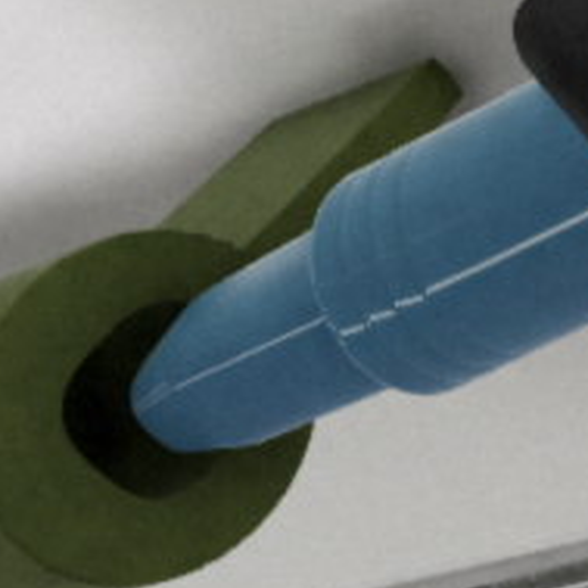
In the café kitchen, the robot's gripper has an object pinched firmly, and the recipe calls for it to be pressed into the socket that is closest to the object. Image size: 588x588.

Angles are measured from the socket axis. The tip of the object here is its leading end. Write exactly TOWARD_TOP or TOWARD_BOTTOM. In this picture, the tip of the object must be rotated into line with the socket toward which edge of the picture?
TOWARD_TOP

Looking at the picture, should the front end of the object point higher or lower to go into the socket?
higher

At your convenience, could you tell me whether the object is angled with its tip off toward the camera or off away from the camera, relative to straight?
Toward
